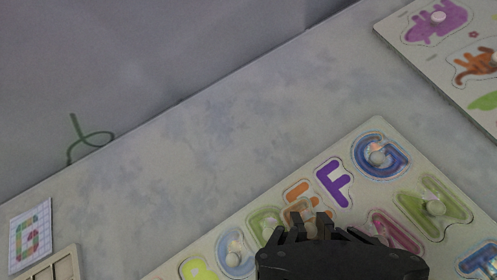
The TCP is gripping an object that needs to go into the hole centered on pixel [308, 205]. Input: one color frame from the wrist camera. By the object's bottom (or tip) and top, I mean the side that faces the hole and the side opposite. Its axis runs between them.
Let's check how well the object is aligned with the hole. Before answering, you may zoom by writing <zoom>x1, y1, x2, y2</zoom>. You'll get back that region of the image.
<zoom>230, 120, 390, 280</zoom>
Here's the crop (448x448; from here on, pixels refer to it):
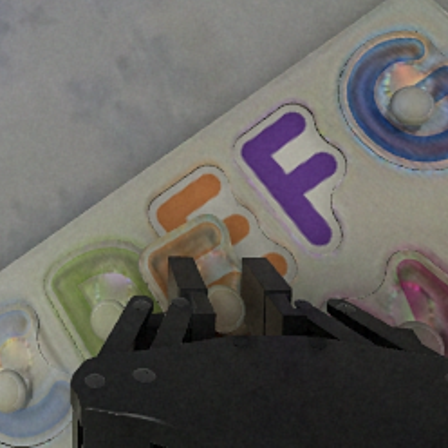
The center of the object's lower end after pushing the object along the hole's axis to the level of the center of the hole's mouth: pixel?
(216, 298)
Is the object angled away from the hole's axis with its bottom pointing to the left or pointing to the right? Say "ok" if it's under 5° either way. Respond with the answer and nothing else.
Left
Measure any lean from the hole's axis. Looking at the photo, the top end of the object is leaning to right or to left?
right
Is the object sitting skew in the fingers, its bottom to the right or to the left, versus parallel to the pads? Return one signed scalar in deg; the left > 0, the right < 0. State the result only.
+0.2
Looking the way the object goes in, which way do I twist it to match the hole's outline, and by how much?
Counterclockwise, 3.6°
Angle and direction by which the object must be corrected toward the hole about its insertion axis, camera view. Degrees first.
3.6° counterclockwise
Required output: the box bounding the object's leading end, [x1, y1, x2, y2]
[129, 206, 304, 403]
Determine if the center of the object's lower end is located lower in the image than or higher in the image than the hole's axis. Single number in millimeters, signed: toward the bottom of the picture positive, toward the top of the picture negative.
+18.3
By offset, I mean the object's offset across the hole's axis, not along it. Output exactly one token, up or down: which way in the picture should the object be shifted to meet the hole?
up
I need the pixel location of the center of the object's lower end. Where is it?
(214, 298)
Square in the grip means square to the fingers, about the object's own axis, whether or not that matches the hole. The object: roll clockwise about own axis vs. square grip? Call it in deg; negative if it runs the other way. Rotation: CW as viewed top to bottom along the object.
-31.2
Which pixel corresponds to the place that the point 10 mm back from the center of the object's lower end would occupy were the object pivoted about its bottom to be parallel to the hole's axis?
(212, 299)
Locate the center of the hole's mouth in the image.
(218, 238)
